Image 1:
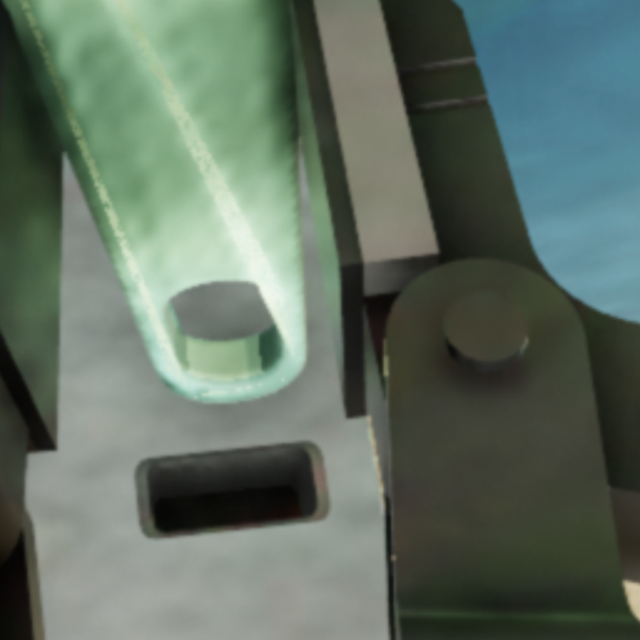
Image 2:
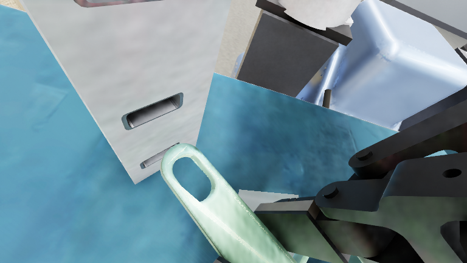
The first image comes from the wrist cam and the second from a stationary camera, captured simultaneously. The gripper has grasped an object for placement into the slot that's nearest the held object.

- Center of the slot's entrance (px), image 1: x=231, y=489
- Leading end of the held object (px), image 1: x=233, y=382
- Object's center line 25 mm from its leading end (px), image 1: x=214, y=269
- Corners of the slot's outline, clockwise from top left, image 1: x=145, y=463, x=309, y=445, x=320, y=515, x=152, y=534
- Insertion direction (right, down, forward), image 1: [0.02, 0.42, 0.91]
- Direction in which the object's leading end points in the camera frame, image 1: [0.13, 0.60, 0.79]
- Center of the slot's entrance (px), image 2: x=155, y=110
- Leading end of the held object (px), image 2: x=170, y=148
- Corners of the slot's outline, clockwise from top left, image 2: x=125, y=115, x=180, y=93, x=179, y=107, x=130, y=129
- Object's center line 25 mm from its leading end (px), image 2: x=205, y=194
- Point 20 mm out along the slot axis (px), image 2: x=183, y=148
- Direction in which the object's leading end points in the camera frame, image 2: [-0.60, -0.80, 0.00]
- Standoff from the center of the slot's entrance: 13.3 mm
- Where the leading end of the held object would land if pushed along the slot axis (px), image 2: x=154, y=125
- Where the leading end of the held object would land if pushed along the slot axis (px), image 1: x=231, y=410

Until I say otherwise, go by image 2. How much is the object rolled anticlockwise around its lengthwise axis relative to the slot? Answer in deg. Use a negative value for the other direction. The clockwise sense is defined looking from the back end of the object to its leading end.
-2

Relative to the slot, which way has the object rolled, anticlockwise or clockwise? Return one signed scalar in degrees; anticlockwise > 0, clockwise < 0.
-2

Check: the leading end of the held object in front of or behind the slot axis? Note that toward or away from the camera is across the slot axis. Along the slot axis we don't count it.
Behind

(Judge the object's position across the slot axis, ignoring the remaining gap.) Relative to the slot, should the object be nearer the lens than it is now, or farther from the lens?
Nearer

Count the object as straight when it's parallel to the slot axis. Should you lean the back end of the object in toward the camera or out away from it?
toward

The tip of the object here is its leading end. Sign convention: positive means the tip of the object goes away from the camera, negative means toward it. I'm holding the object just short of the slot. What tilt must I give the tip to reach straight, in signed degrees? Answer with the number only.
14

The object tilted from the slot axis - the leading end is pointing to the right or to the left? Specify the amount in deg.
1° left

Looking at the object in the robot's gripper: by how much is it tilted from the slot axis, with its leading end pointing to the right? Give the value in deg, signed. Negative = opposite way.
-1
